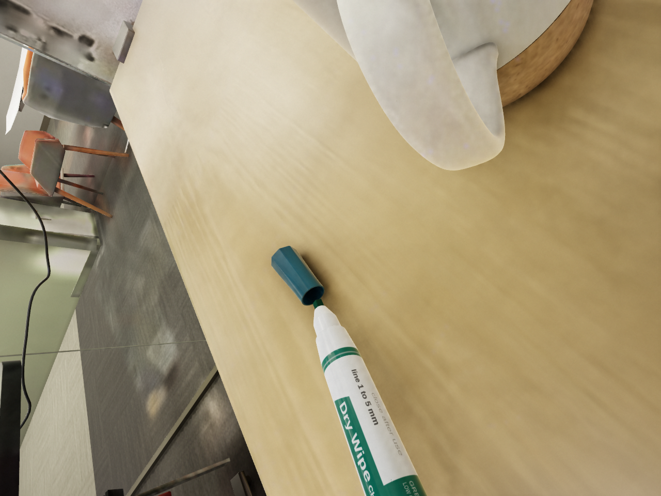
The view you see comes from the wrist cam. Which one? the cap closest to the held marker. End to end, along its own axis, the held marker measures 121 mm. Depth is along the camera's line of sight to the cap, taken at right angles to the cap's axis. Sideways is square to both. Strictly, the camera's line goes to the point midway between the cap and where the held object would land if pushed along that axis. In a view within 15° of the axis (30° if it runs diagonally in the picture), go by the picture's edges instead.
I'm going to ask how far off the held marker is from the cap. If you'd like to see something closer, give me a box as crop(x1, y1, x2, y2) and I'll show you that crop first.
crop(270, 260, 370, 360)
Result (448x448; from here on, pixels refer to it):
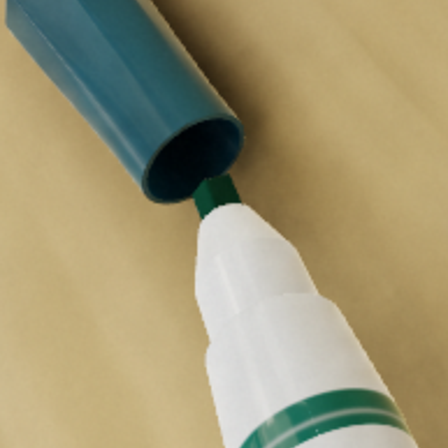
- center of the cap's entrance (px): (194, 159)
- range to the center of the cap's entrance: 18.4 cm
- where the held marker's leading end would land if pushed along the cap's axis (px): (190, 148)

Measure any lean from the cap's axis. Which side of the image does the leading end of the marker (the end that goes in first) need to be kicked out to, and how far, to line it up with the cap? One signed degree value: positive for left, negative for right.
11.8°

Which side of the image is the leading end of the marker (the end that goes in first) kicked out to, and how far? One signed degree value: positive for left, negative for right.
-11.8°

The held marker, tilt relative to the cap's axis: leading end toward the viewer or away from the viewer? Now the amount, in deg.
10.2° away

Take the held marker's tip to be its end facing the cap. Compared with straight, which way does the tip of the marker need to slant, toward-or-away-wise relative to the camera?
Toward the camera

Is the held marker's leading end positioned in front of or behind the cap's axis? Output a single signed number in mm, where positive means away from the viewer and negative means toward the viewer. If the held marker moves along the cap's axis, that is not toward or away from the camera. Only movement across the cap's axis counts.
-2

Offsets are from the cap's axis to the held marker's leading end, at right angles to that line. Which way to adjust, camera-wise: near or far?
Far.
